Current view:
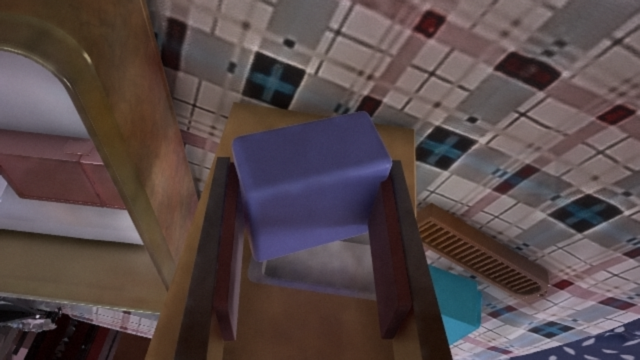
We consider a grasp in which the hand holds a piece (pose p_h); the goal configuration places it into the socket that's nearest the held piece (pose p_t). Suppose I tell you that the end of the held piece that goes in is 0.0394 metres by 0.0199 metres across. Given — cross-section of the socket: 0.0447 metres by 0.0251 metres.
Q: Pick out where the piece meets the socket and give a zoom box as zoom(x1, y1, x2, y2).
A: zoom(160, 40, 470, 350)
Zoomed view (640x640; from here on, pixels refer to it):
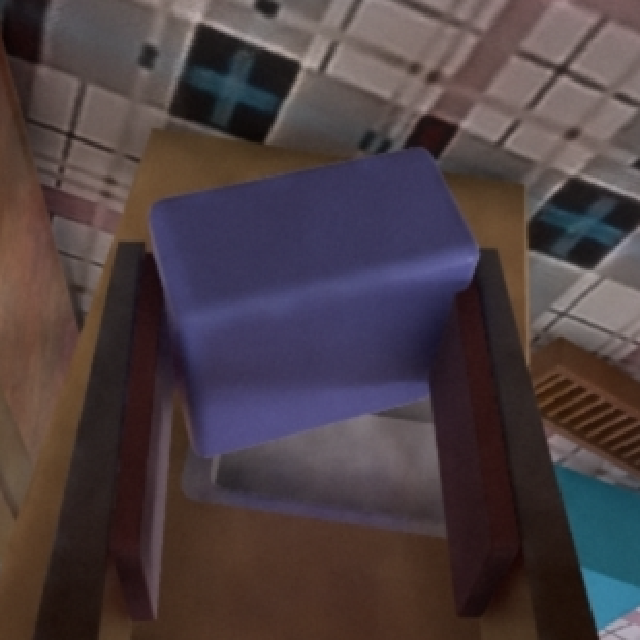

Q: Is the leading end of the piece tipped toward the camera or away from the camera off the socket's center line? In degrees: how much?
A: away, 3.3°

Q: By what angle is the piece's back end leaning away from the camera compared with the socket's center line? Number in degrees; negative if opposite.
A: -3.3

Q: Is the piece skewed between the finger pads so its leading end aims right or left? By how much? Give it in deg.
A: left, 0.4°

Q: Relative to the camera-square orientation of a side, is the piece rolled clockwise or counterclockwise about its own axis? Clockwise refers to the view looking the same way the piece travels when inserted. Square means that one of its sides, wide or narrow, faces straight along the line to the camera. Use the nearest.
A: counterclockwise

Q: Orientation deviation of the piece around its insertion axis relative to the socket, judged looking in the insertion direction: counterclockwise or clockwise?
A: counterclockwise

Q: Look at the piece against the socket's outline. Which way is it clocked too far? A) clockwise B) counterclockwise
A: B

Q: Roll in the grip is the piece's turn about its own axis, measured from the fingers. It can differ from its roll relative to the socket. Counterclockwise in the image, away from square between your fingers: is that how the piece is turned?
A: Yes

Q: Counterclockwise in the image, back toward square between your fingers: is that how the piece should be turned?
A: No

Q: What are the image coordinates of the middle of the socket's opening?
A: (347, 441)

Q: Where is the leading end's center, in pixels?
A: (301, 378)

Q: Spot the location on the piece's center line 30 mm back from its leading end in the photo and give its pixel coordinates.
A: (312, 269)

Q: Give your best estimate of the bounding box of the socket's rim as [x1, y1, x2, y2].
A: [207, 362, 474, 527]

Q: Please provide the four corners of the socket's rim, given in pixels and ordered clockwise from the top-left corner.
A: (234, 362), (474, 398), (471, 527), (207, 487)

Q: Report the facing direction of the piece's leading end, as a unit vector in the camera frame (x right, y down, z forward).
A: [-0.07, 0.56, 0.82]

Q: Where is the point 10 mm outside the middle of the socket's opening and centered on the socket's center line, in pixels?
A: (353, 412)

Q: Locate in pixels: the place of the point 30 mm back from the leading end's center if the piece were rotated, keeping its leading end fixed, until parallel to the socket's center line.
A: (315, 259)

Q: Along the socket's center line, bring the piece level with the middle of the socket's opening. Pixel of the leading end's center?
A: (294, 433)
